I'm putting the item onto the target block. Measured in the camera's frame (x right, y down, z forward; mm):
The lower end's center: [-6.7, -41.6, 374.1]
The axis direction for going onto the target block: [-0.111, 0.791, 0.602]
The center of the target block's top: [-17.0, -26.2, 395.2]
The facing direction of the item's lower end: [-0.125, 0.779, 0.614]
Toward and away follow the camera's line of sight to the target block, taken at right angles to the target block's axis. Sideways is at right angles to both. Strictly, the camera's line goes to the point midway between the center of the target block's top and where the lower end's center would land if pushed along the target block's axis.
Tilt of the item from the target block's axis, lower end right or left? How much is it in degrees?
left, 1 degree
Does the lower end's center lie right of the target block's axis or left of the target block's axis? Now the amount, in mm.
right, 7.8 mm
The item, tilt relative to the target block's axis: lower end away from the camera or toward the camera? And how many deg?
away, 1 degree
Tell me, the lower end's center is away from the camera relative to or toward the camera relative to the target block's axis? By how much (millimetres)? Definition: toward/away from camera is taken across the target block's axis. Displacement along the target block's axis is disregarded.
toward, 7.2 mm
